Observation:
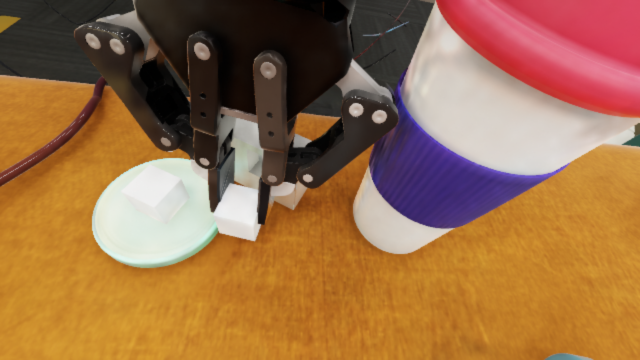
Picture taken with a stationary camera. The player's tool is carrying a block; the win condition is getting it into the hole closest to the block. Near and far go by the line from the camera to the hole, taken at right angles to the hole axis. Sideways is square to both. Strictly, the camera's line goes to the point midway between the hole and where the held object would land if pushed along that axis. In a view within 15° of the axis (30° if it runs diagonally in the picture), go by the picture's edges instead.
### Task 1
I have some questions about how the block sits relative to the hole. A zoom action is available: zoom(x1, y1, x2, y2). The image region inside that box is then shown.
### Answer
zoom(180, 140, 300, 260)
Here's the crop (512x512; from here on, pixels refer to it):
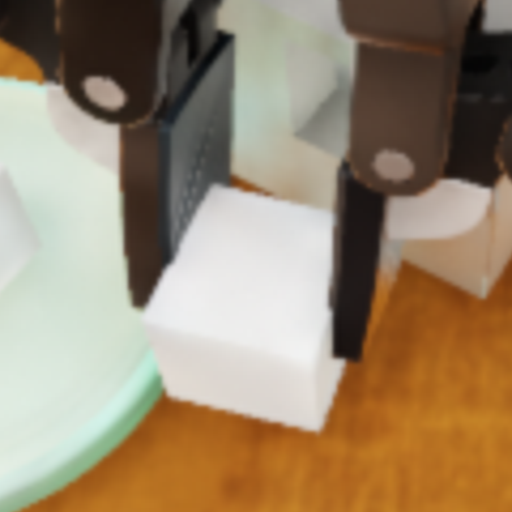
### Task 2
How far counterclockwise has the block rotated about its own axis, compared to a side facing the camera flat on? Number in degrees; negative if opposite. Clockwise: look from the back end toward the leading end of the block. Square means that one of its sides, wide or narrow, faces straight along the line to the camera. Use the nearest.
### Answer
15
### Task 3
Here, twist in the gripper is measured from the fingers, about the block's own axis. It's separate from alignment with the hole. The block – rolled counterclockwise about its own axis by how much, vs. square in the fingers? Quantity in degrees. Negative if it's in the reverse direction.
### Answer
2
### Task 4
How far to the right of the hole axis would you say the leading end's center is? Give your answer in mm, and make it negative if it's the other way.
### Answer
4.7
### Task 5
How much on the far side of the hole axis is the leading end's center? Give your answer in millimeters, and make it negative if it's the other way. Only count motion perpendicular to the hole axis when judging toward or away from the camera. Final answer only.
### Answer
5.4
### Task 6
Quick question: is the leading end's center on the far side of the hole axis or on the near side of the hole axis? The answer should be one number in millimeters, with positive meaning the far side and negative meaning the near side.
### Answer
5.4
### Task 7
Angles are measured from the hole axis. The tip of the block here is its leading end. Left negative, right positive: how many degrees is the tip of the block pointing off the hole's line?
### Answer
-13°
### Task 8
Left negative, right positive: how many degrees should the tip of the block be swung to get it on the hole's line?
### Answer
13°
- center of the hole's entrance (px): [354, 120]
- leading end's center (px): [293, 244]
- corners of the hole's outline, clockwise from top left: [282, 36], [424, 101], [420, 197], [293, 136]
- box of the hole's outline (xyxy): [282, 36, 424, 197]
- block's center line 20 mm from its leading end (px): [246, 354]
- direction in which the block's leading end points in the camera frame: [0.18, -0.77, 0.61]
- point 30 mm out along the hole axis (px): [246, 253]
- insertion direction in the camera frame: [0.41, -0.69, 0.60]
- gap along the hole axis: 21.8 mm
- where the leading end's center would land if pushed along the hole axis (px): [366, 150]
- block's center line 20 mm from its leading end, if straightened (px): [215, 342]
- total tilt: 14 degrees
